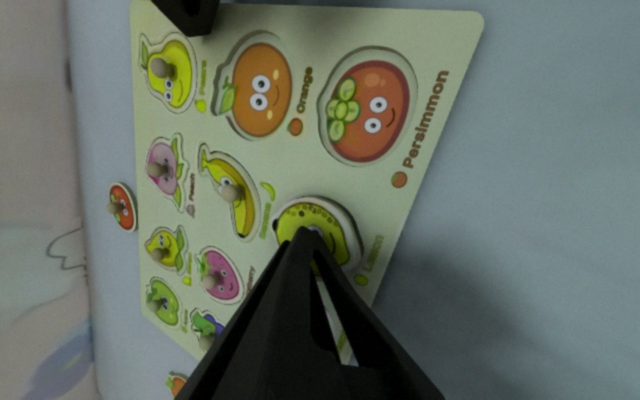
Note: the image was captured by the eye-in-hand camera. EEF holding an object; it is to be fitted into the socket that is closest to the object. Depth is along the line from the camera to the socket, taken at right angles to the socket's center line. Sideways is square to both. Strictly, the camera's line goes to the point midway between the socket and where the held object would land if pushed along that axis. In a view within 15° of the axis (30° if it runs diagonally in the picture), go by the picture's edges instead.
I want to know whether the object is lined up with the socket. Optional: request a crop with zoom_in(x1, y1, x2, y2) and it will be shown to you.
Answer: zoom_in(230, 110, 400, 280)
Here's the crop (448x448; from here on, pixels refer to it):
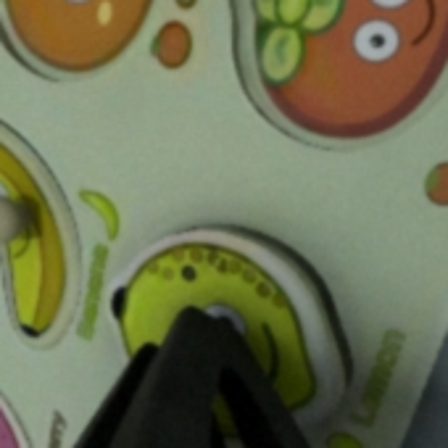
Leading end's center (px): [220, 337]
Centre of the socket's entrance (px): [228, 330]
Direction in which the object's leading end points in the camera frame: [0.42, -0.14, 0.90]
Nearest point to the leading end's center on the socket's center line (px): [220, 337]
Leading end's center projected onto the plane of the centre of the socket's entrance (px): [228, 330]
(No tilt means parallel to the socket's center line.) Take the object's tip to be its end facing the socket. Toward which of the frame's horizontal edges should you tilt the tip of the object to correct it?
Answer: Toward the top edge
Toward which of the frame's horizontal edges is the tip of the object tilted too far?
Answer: Toward the bottom edge
